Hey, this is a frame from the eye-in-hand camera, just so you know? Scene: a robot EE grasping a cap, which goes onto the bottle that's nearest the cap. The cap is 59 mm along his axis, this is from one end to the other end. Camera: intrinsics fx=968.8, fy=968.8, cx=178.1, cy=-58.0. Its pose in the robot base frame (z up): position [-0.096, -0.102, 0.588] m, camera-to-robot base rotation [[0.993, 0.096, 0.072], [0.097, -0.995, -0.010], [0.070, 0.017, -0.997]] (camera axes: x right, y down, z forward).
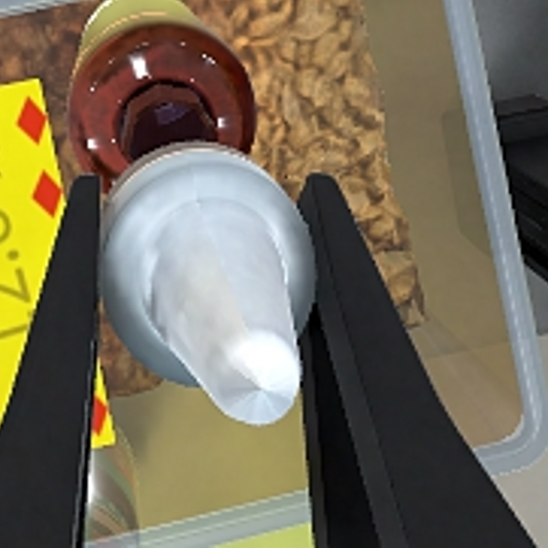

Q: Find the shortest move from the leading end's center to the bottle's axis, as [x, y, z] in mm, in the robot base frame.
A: [2.5, -5.4, 0.0]
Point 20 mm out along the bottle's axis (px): (176, 166)
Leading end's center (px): (193, 240)
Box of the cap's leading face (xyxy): [94, 139, 291, 342]
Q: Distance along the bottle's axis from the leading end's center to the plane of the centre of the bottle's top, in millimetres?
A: Can't tell exactly from nearly end-on: about 77 to 100 mm. A side view would help.
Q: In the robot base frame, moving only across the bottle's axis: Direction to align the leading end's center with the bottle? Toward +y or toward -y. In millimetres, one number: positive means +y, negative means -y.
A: -5
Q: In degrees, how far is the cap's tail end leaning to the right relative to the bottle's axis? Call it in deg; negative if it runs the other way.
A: 1
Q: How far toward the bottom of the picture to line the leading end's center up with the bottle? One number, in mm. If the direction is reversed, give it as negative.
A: 6
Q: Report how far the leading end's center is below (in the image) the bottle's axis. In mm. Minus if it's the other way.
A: -6
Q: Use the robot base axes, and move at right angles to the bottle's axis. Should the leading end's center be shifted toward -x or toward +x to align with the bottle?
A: +x
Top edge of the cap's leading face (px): (192, 139)
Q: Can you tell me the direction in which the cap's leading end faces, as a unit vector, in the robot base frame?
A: [0.00, -0.12, -0.99]
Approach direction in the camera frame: [-0.07, -0.02, 1.00]
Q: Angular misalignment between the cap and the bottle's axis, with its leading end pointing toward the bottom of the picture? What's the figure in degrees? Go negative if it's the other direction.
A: 7
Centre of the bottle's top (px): (170, 145)
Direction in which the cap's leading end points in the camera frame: [-0.08, 0.10, 0.99]
